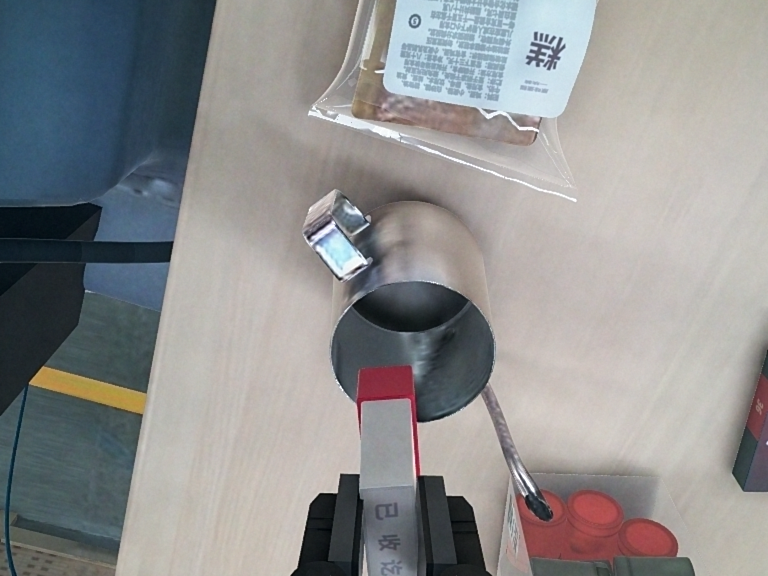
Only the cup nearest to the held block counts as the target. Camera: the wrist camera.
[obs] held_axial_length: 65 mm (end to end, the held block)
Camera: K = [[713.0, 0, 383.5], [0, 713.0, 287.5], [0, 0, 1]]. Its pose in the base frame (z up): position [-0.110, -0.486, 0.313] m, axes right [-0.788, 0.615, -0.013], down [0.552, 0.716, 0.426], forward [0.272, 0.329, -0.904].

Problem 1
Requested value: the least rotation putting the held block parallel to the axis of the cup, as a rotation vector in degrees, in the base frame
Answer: [-5, 5, 0]
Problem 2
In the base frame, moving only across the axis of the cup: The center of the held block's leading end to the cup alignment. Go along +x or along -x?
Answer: -x
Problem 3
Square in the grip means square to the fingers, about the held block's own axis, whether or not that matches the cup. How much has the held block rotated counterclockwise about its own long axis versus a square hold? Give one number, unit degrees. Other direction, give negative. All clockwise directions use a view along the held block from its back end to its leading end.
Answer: 5.6
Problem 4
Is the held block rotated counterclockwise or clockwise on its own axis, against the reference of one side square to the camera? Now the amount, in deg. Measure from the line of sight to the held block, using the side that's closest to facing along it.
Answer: 3.4 degrees counterclockwise
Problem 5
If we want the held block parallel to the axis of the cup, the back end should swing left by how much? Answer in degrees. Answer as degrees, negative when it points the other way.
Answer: 0.9
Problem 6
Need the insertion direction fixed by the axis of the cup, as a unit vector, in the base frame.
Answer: [0.00, 0.00, -1.00]
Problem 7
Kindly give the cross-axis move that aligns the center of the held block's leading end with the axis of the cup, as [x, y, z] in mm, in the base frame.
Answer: [-9.2, 2.0, 0.0]
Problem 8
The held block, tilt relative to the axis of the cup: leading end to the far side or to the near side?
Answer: far side
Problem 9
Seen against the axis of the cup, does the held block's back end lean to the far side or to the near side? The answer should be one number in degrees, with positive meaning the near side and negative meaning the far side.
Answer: 7.3
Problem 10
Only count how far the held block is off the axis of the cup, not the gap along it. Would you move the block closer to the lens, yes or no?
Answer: Yes
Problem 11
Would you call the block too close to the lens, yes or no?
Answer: No
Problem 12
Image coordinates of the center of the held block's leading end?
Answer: [389, 418]
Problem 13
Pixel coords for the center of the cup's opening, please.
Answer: [412, 355]
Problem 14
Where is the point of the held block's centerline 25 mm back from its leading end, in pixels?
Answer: [390, 457]
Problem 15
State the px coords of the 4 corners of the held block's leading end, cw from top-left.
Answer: [358, 368], [412, 364], [419, 465], [368, 469]
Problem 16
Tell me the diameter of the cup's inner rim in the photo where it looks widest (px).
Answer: 163
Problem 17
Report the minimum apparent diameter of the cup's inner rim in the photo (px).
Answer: 140
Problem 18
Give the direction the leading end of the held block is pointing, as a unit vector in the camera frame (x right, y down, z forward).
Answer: [0.00, -0.31, 0.95]
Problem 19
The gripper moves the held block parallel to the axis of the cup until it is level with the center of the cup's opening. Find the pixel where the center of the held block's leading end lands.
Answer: [390, 364]
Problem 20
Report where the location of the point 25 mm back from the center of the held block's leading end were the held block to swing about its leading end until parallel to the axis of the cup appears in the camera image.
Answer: [389, 466]
